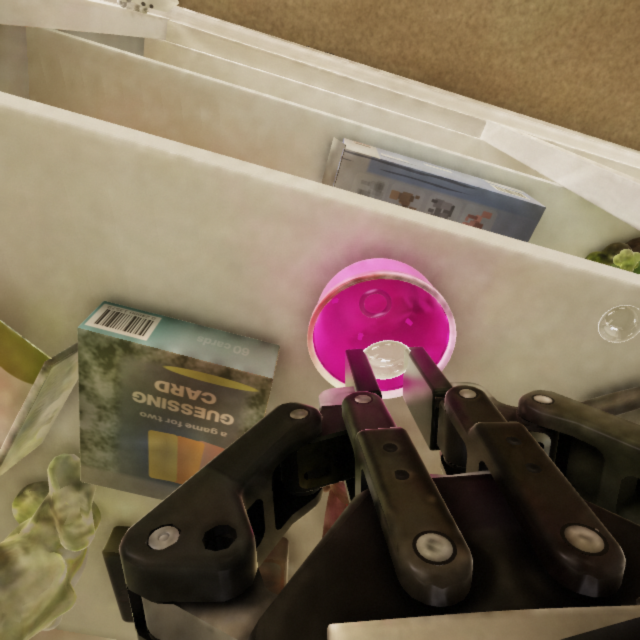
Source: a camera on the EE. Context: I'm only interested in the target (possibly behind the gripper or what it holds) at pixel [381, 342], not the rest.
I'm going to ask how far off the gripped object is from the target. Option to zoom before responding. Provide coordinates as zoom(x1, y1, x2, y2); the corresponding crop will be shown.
zoom(190, 190, 470, 470)
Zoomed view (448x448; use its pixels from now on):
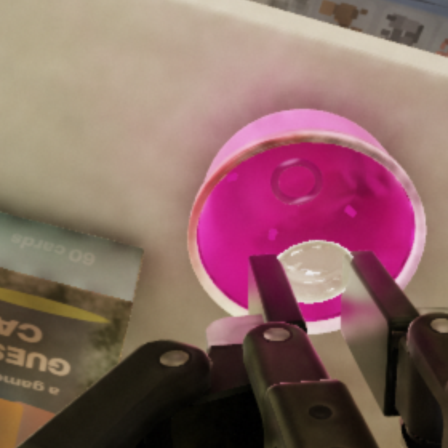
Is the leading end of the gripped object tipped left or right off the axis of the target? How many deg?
left, 2°
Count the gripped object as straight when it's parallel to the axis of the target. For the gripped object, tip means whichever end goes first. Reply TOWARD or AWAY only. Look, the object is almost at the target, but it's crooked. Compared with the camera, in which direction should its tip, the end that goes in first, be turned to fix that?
AWAY
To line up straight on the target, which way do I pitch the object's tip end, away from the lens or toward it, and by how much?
Away from the lens, 18°
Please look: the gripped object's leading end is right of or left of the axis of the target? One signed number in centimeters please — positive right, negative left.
+0.06
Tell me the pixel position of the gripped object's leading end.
(311, 261)
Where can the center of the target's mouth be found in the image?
(305, 243)
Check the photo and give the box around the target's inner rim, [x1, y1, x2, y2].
[195, 143, 418, 329]
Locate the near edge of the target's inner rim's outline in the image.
(290, 144)
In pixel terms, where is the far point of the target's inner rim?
(318, 329)
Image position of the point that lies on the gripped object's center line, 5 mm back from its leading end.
(314, 278)
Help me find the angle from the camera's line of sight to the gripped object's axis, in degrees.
53°
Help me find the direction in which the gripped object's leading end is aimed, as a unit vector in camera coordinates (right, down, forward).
[-0.06, -0.74, 0.67]
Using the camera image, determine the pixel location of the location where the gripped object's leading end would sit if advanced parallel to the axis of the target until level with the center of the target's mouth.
(308, 243)
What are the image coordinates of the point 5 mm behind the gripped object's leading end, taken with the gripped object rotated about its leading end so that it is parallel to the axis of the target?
(313, 273)
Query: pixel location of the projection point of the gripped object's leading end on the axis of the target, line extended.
(308, 262)
